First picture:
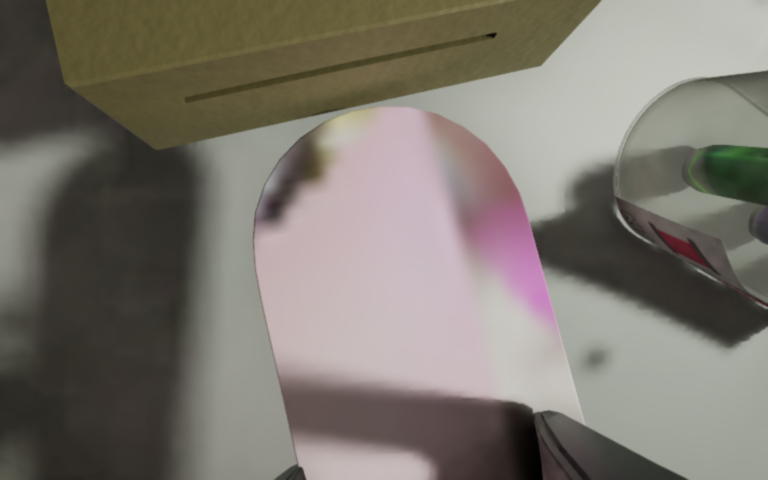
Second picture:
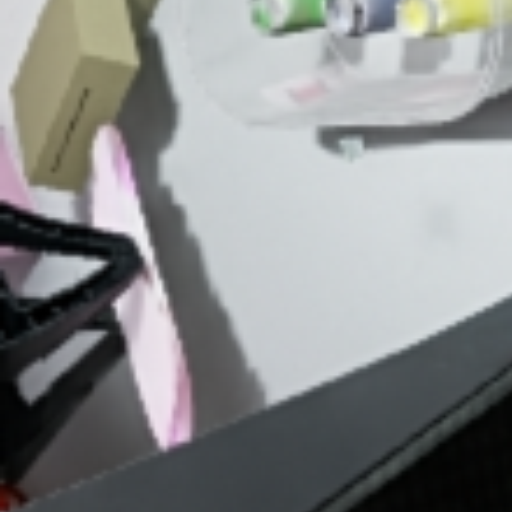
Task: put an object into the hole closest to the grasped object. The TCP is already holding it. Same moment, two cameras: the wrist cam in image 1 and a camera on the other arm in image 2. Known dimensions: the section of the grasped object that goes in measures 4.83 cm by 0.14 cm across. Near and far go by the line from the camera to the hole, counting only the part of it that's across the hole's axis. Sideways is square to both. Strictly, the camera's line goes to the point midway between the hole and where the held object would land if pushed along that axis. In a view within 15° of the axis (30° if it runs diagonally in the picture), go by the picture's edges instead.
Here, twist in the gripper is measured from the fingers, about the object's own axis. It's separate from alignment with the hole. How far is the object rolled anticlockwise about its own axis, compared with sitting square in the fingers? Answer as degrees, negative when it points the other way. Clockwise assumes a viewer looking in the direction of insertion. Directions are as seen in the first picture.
-9

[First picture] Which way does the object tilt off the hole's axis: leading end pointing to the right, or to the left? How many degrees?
Right, 1°

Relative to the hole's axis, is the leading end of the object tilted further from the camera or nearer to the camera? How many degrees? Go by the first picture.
0°

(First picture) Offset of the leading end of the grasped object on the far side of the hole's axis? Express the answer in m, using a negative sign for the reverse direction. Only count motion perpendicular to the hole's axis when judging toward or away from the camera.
0.011

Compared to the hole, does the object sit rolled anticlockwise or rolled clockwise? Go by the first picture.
Anticlockwise

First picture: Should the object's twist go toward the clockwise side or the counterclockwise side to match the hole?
clockwise
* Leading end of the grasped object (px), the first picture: (357, 110)
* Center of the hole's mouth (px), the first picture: (345, 66)
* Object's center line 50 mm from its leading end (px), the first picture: (429, 390)
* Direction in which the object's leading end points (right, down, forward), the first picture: [-0.25, -0.97, 0.07]
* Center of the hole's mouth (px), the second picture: (70, 130)
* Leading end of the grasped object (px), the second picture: (96, 139)
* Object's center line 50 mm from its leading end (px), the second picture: (124, 249)
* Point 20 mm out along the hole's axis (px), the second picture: (79, 173)
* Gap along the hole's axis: 0.003 m
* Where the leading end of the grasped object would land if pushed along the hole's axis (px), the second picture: (95, 133)
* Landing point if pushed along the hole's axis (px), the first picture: (353, 95)
